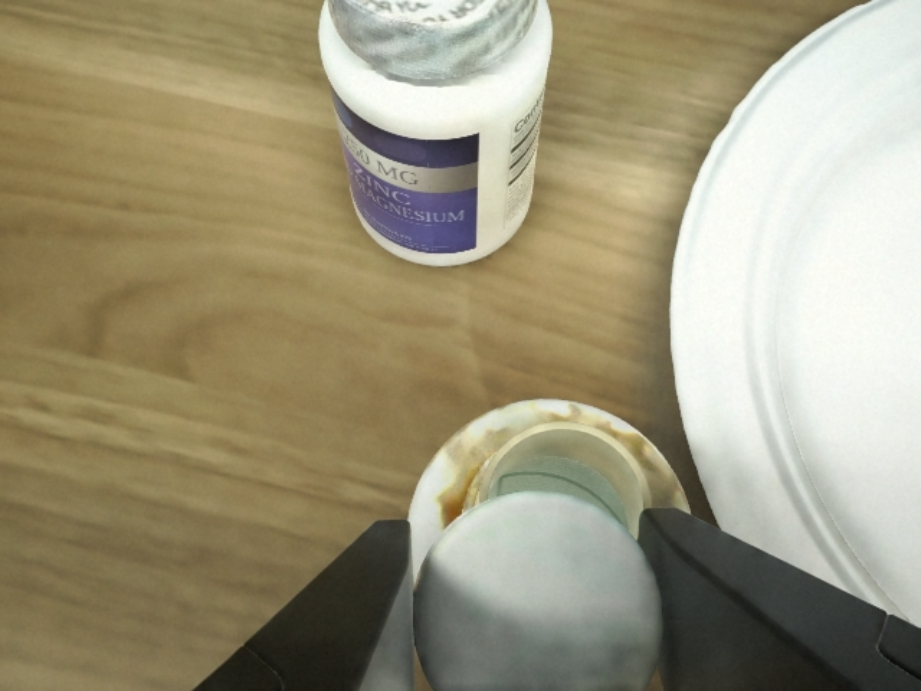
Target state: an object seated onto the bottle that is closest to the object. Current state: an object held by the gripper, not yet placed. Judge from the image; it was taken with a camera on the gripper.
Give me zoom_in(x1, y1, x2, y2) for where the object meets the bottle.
zoom_in(240, 231, 700, 691)
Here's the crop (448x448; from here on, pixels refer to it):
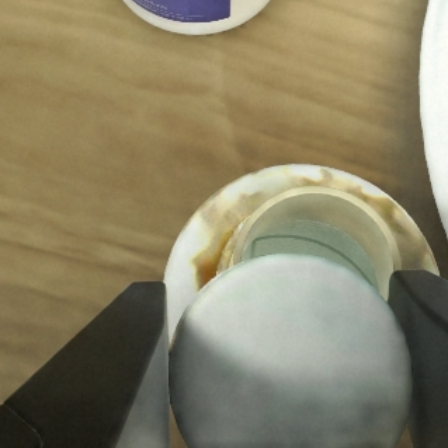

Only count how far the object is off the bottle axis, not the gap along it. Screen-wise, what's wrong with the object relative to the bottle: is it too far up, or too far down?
It's too far down on the screen.

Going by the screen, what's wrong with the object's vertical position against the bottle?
It's low

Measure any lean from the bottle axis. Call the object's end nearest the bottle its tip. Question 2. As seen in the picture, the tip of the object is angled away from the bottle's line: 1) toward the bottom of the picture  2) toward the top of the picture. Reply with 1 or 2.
2

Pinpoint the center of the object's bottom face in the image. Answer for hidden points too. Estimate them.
(282, 371)

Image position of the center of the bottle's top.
(317, 266)

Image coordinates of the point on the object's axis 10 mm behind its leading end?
(290, 377)

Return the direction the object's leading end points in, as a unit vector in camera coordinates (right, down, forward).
[-0.02, 0.21, 0.98]

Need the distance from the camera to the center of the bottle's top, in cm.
12.0 cm

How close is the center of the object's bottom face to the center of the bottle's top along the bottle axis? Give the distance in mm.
Unclear when looking along the axis: roughly 0 to 7 mm. A look from the side would settle it.

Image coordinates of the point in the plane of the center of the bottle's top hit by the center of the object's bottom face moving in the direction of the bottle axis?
(280, 375)
